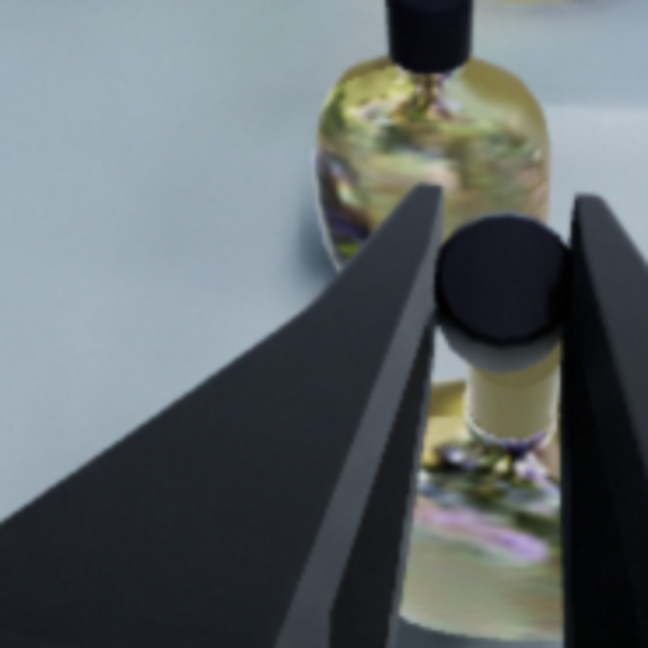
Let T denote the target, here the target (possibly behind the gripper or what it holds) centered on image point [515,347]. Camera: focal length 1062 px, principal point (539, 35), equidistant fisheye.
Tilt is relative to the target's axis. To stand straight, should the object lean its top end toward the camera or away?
away
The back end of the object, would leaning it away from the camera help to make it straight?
Yes
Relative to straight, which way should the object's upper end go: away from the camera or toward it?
Its upper end should go away from the camera.
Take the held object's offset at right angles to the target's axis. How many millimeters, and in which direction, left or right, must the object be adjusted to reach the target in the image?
2 mm, right
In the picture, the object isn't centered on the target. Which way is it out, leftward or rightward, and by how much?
Leftward, 2 mm
